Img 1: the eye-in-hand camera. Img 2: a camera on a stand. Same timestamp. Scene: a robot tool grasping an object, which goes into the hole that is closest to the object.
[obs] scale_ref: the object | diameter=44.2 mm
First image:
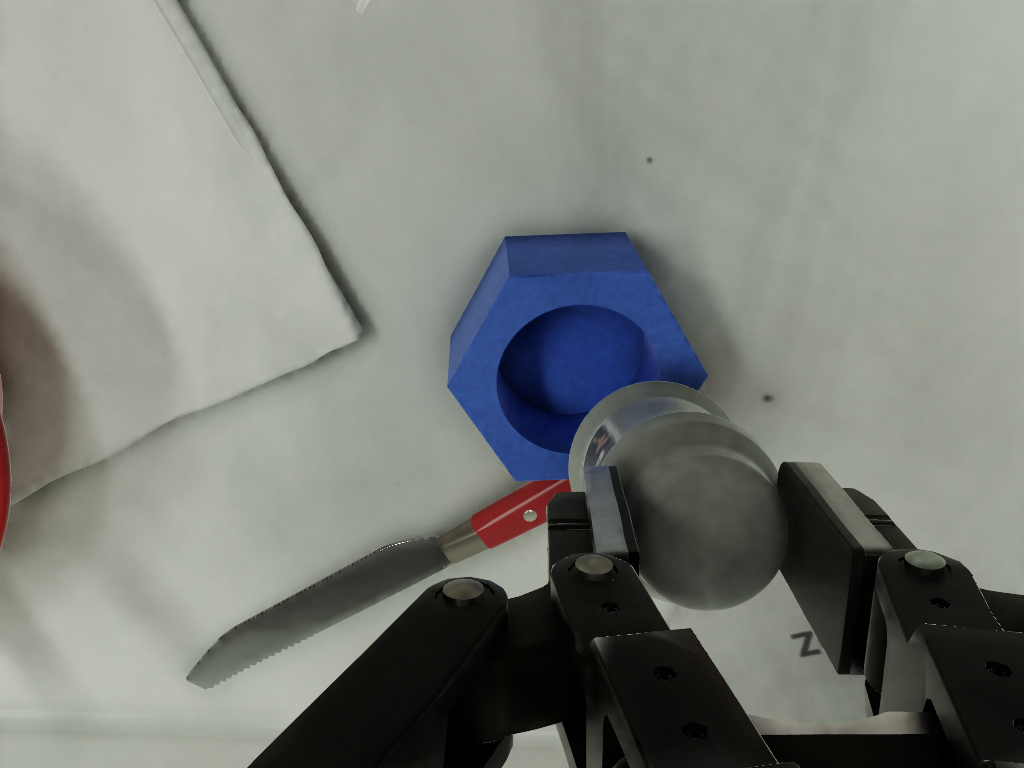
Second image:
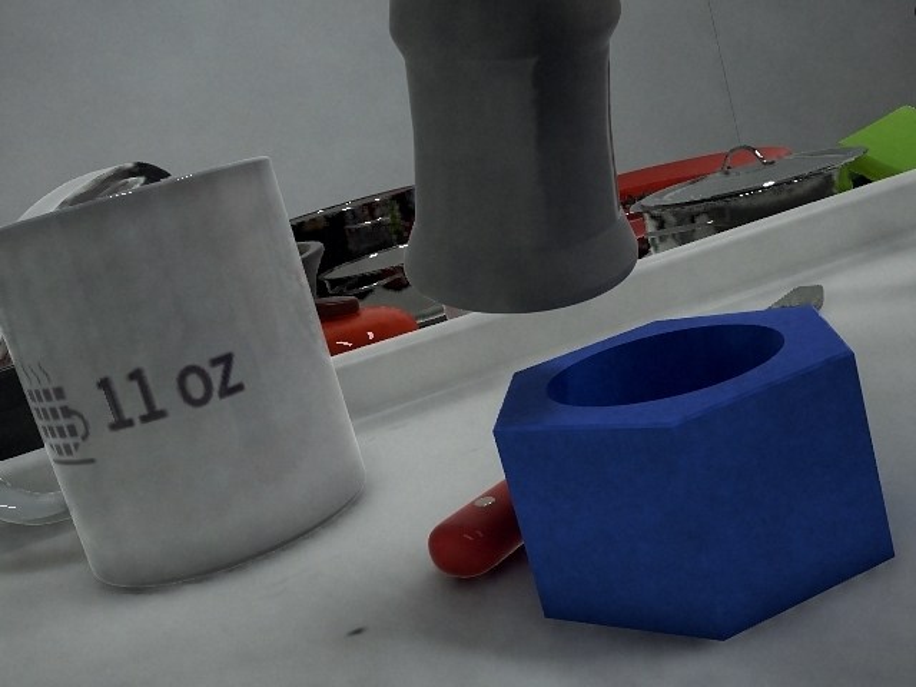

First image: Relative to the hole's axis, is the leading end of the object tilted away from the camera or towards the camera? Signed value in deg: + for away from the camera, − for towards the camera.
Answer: +20
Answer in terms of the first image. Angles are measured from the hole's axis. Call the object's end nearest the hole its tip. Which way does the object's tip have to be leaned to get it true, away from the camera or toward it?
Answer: Toward
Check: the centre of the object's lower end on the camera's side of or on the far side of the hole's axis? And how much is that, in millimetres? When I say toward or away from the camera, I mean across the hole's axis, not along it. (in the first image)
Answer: 17.4 mm to the far side
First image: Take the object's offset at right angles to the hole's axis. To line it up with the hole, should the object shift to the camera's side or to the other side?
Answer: the camera's side
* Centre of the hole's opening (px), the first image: (578, 382)
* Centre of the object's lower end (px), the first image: (655, 466)
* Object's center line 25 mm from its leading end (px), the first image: (670, 486)
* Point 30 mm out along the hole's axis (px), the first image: (591, 434)
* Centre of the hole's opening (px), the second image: (661, 362)
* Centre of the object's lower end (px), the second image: (520, 260)
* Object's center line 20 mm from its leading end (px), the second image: (513, 160)
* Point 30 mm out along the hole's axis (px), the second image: (624, 208)
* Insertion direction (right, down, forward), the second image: [0.27, 0.94, 0.20]
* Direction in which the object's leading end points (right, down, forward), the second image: [0.09, 0.86, 0.49]
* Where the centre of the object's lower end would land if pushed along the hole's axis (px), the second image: (552, 382)
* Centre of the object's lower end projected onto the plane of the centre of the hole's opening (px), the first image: (638, 422)
